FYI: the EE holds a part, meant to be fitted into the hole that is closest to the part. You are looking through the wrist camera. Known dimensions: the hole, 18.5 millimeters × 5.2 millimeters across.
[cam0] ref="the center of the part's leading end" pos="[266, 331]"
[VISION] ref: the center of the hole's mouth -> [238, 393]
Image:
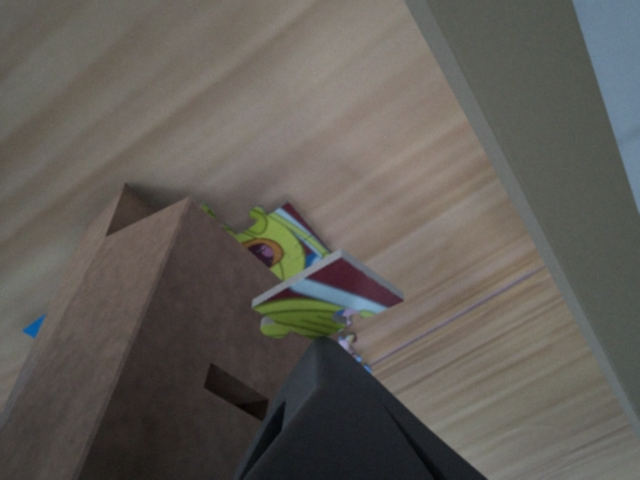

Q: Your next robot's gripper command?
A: Tilt the part's tail end 9° toward the bottom of the picture and 7° to the far side, pivoting on its leading end. Roll it 3° clockwise, as seen from its tail end. Shift the part 0.0103 m toward the bottom of the picture and 0.0059 m to the far side. Then slide it straight in.
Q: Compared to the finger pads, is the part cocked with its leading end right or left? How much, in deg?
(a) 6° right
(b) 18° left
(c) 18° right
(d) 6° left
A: b
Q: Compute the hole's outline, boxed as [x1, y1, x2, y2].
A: [203, 362, 269, 423]
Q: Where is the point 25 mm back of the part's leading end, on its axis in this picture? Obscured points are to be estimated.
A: [373, 275]
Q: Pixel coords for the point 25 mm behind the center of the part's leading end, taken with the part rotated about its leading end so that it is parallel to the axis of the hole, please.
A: [390, 298]
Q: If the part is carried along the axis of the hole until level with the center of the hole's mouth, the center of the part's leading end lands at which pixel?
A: [209, 345]
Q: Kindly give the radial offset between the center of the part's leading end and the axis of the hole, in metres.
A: 0.0119 m
